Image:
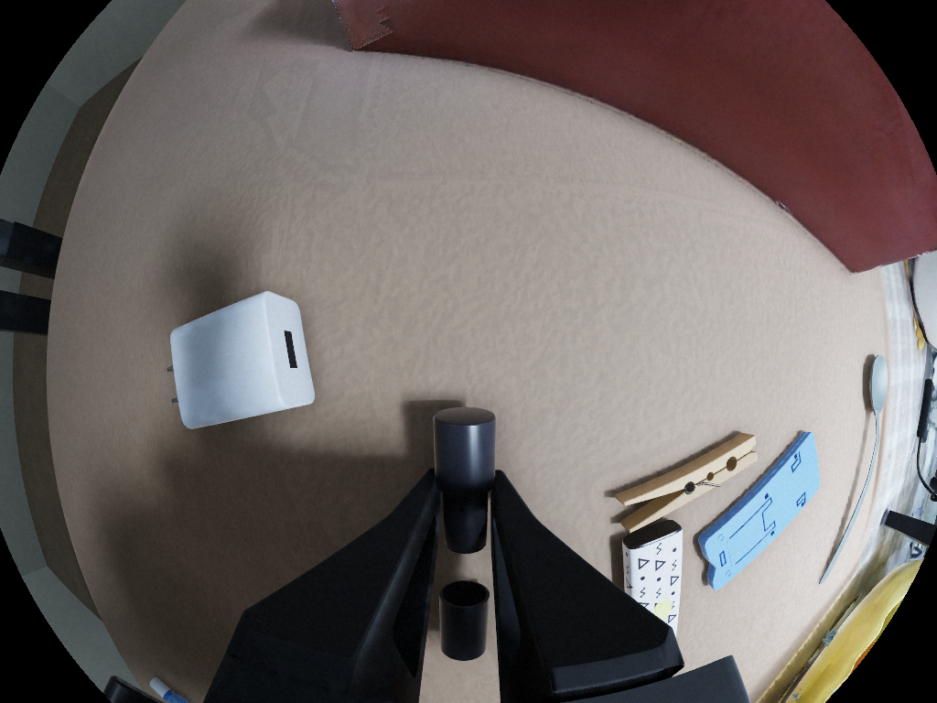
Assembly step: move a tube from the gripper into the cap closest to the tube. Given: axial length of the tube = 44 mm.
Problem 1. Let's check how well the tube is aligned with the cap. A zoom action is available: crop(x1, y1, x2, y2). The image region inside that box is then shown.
crop(240, 340, 570, 670)
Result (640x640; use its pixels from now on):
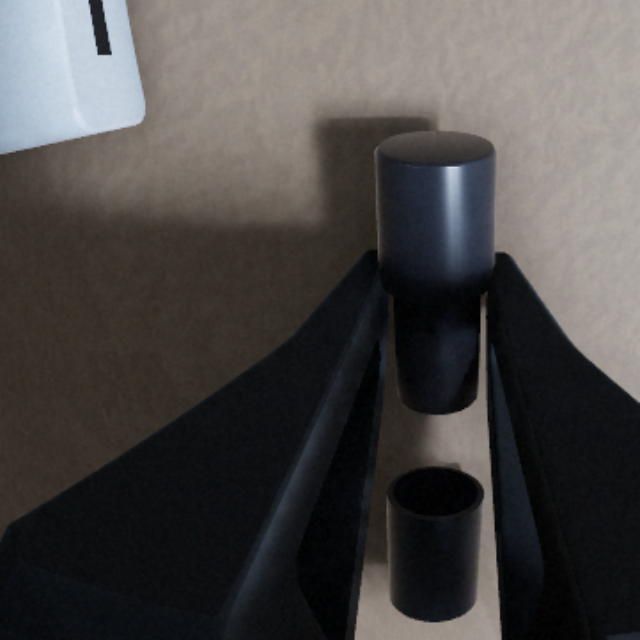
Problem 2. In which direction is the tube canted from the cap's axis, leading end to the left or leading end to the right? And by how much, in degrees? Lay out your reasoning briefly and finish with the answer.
Leading end at (437, 390)
30 mm back along its center line: (436, 231)
If it were straight, that would be at (441, 222)
The difference has a component of 4.6 px to the left
At about 6.55 px/mm, that's 4.6 / 6.55 = 0.7 mm
Its tail end leans asin(0.7 / 30) = 1° that way, so its leading end points to the right
So: 1 deg right
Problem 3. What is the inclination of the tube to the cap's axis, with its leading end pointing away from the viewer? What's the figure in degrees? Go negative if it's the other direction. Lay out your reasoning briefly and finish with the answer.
If it were straight, the tube would be seen about 61° from end-on
It's seen about 53° from end-on
Its tail end leans 61 - 53 = 8° toward the viewer, so its leading end points away from the viewer
So: +8
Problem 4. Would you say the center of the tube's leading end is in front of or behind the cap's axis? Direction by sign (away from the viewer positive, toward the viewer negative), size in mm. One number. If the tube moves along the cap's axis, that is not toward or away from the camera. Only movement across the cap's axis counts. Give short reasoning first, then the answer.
Leading end at (437, 390), cap at (435, 491)
Gap along the axis ≈ 23.5 mm
Pushed straight in, it lands at (435, 497)
Its miss has a component of 5.8 px toward the viewer
Scale that way ≈ 3.12 px/mm
Offset = 5.8 / 3.12 = 1.9 mm
So: -1.9
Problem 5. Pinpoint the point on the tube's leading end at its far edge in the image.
(438, 367)
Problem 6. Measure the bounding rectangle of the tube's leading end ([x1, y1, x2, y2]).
[396, 367, 478, 415]
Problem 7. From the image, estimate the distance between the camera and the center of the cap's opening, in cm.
13.1 cm
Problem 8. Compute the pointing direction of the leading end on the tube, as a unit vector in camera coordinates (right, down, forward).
[0.00, 0.99, 0.10]
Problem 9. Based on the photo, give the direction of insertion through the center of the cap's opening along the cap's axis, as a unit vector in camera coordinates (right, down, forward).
[-0.02, 1.00, -0.05]
